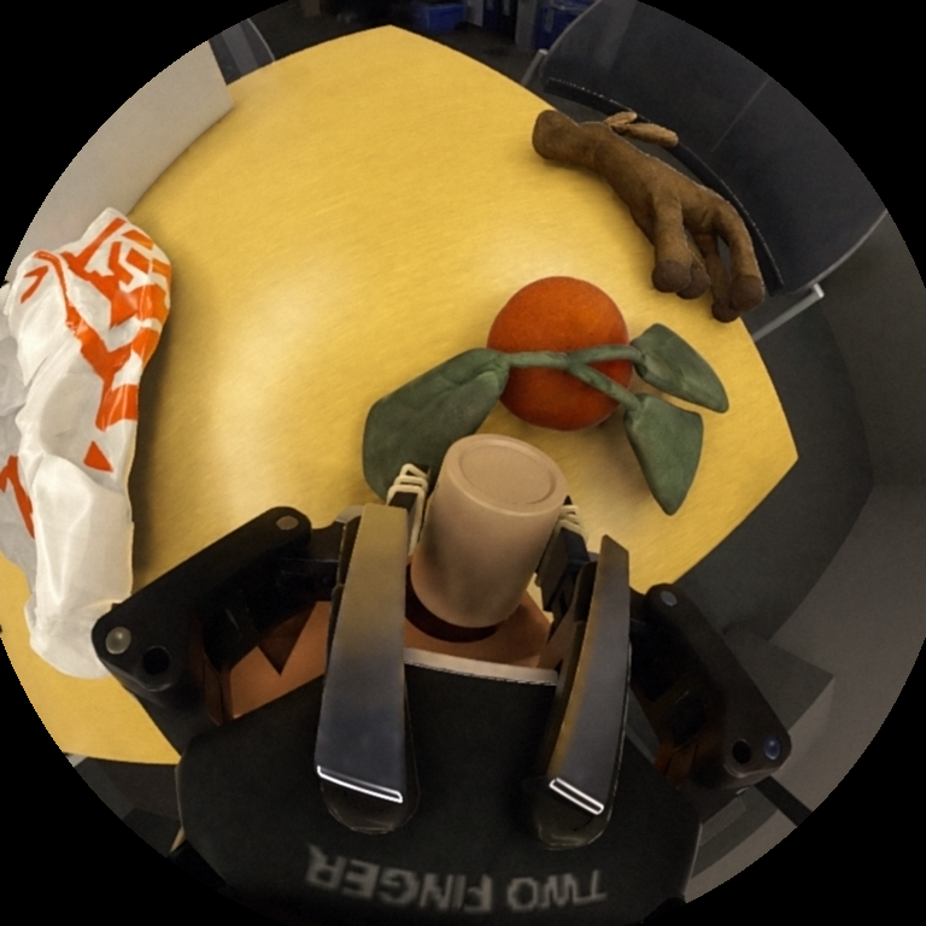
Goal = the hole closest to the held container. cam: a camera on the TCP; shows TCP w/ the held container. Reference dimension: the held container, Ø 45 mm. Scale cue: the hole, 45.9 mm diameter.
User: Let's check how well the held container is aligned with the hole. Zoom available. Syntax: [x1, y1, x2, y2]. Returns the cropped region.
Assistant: [260, 350, 610, 700]
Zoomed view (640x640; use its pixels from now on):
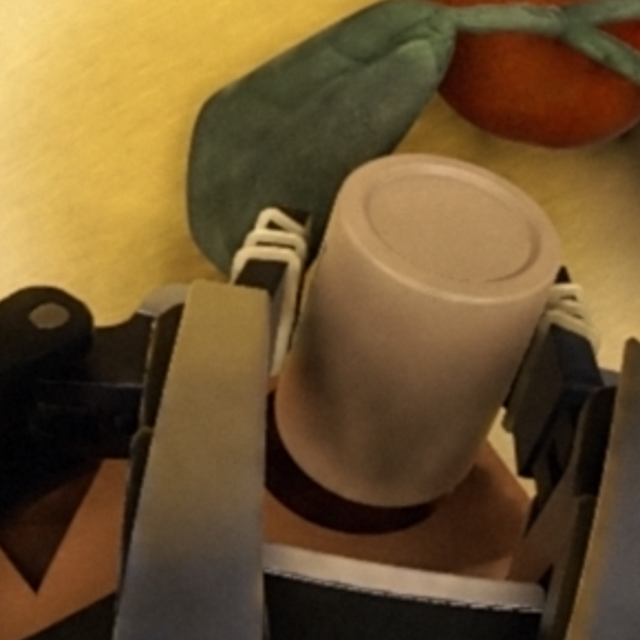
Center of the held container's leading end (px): (381, 412)
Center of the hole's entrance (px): (353, 445)
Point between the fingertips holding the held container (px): (417, 276)
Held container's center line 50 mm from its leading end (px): (447, 234)
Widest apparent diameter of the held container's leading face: 211 px
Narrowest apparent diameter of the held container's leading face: 168 px
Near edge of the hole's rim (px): (323, 528)
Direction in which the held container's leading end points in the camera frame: [-0.20, 0.79, 0.59]
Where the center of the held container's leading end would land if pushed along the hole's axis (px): (373, 435)
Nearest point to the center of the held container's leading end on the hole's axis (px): (361, 423)
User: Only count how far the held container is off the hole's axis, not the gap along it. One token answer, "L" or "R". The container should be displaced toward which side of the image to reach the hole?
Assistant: L
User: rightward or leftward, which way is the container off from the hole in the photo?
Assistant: rightward
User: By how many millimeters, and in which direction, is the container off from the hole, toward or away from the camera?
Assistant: 5.0 mm away from the camera
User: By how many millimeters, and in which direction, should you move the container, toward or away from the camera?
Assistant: 5.0 mm toward the camera
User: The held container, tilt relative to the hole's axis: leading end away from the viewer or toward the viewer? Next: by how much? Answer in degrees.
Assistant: Away, 9 deg
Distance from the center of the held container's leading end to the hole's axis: 6.0 mm
